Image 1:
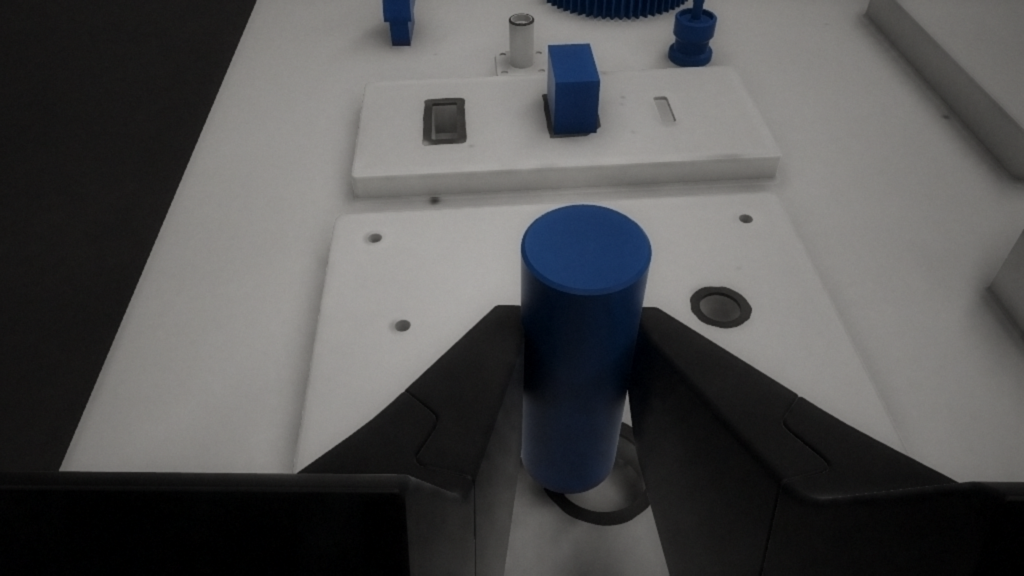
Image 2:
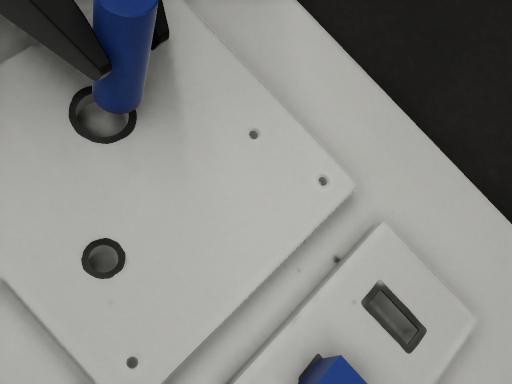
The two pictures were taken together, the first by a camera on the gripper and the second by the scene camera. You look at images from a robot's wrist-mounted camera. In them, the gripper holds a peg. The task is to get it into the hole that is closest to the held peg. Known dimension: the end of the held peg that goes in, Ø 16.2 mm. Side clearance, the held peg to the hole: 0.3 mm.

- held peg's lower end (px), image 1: (567, 452)
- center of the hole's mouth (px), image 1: (600, 468)
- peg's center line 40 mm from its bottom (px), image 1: (580, 296)
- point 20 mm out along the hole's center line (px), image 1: (608, 400)
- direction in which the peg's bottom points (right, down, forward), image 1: [0.01, 0.68, 0.73]
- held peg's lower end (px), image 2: (117, 93)
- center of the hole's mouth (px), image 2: (102, 113)
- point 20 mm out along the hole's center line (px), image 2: (106, 82)
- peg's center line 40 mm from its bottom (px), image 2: (125, 13)
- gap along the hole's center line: 6.7 mm
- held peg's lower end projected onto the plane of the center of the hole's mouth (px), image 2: (116, 102)
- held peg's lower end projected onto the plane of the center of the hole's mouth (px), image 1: (566, 473)

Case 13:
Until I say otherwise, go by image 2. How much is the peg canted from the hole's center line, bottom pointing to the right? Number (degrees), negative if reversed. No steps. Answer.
2.1

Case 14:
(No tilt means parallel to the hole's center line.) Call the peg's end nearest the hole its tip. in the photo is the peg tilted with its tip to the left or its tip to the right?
right

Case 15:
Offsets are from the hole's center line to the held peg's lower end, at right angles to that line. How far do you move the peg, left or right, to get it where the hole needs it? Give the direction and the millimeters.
3.8 mm left

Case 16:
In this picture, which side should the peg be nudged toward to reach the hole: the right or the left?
It should be nudged toward the left.

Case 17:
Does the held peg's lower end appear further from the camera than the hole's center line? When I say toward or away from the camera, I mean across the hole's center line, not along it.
yes

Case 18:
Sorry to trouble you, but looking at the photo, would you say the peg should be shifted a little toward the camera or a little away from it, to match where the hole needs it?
toward

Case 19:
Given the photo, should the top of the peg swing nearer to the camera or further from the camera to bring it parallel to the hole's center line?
nearer

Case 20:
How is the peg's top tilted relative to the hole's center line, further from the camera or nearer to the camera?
further

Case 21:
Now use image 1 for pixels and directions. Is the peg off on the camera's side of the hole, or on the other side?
the camera's side

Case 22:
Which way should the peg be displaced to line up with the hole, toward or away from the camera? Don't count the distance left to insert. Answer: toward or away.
away

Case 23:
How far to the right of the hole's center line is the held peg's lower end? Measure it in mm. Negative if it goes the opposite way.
-5.9
